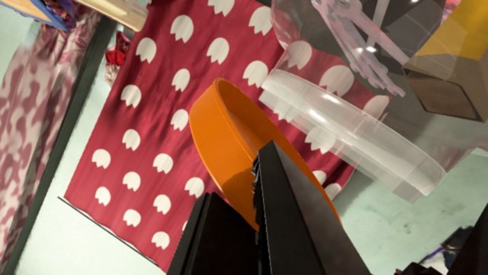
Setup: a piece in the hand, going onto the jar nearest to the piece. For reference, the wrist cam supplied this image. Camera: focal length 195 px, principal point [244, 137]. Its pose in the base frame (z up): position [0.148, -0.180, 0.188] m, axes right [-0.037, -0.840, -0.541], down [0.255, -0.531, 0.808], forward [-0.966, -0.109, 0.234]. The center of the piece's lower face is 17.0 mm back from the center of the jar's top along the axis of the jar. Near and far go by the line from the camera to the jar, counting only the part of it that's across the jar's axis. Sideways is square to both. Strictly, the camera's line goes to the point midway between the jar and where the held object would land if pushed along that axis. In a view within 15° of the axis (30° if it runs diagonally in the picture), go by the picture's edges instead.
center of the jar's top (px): [324, 142]
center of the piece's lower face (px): [280, 146]
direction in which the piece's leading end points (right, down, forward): [0.74, -0.62, -0.27]
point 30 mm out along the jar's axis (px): [296, 177]
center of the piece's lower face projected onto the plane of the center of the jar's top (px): [296, 124]

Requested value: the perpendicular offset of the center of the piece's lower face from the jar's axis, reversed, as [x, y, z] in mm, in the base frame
[-5.4, -23.4, 0.0]

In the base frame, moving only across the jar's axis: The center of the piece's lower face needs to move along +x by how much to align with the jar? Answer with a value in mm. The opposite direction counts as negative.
-5

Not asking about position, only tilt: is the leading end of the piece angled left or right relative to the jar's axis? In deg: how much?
16 deg right

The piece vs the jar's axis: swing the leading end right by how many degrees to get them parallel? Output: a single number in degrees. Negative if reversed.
-16

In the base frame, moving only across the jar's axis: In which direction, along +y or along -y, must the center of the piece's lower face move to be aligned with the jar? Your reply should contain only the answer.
-y
